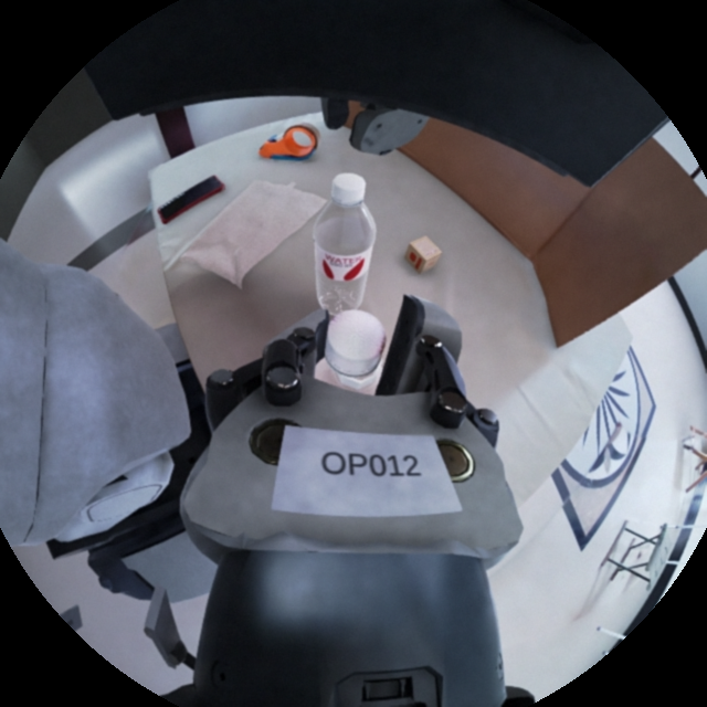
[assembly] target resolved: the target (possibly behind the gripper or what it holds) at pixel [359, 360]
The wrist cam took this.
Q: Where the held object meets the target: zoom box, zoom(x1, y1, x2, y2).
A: zoom(310, 280, 430, 400)
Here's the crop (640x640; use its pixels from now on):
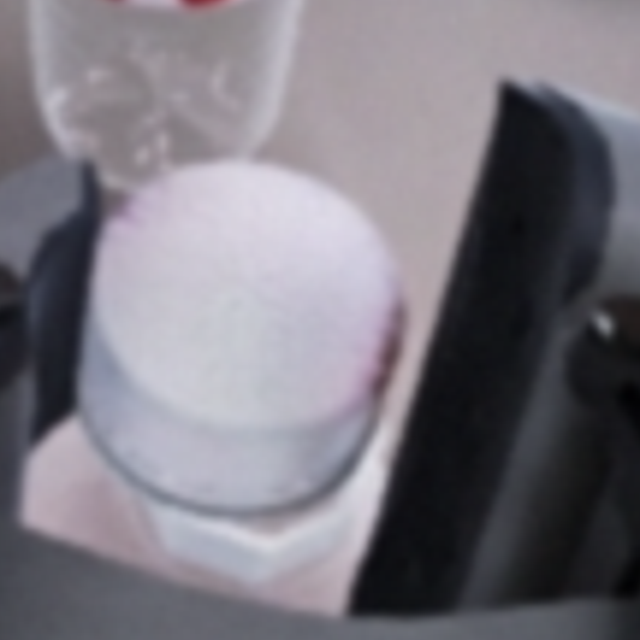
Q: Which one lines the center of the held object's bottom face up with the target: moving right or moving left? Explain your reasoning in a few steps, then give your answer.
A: Leading end at [228, 381], target at [263, 428]
Gap along the axis ≈ 3.7 mm
Pushed straight on, it lands at [224, 392]
Its miss has a component of 48.3 px left
Scale that way ≈ 9.18 px/mm
Offset = 48.3 / 9.18 = 5.3 mm
Answer: Right
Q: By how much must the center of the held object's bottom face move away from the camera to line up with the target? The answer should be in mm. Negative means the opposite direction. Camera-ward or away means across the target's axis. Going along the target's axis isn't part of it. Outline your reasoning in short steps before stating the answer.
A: Leading end at [228, 381], target at [263, 428]
Gap along the axis ≈ 3.7 mm
Pushed straight on, it lands at [224, 392]
Its miss has a component of 22.5 px farther from the camera
Scale that way ≈ 8.56 px/mm
Offset = 22.5 / 8.56 = 2.6 mm
Answer: -2.6
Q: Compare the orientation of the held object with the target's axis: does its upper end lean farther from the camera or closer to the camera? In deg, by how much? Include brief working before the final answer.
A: If it were straight, the held object would be seen about 21° from end-on
It's seen about 29° from end-on
Its upper end leans 29 - 21 = 8° farther from the camera, so its leading end points closer to the camera
Answer: Farther, 8 deg
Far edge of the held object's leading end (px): [269, 259]
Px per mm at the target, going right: 9.2
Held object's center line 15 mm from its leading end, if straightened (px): [242, 328]
